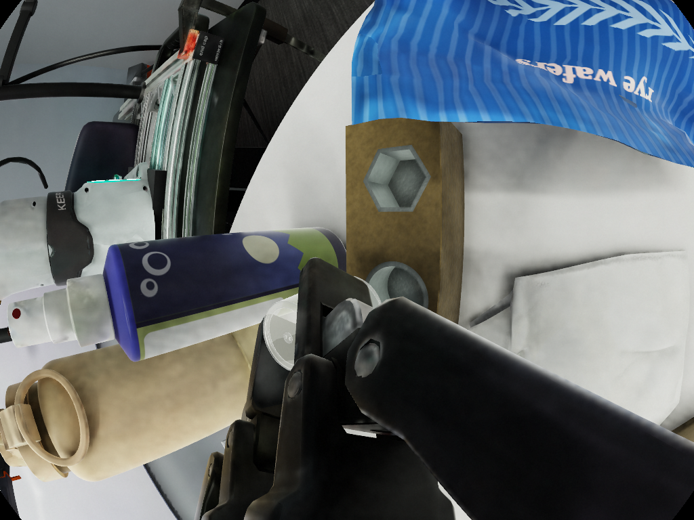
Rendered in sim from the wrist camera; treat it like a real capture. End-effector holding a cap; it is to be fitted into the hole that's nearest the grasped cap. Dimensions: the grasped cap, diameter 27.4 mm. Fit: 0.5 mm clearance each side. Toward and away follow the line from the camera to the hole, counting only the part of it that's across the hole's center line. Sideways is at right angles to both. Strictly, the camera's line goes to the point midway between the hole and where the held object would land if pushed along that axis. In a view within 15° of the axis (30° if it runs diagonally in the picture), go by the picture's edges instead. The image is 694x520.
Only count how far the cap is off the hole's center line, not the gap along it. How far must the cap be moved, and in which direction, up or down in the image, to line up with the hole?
2.4 mm down
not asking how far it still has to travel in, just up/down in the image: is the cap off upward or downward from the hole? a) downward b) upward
b
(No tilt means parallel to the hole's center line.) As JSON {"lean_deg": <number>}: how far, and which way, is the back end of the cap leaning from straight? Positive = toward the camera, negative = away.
{"lean_deg": 5.6}
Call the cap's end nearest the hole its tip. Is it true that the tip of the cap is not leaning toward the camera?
Yes
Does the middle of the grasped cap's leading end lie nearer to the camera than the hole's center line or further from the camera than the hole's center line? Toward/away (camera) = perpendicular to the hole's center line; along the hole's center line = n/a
further
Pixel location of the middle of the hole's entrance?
(393, 297)
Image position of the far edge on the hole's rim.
(370, 308)
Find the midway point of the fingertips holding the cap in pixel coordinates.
(310, 303)
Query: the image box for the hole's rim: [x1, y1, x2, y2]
[367, 266, 423, 328]
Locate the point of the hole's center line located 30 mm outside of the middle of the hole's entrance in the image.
(355, 316)
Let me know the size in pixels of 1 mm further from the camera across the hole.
1.9
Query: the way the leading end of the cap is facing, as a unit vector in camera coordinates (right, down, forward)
[0.53, -0.07, 0.85]
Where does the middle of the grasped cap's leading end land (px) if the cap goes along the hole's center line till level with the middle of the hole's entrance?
(388, 294)
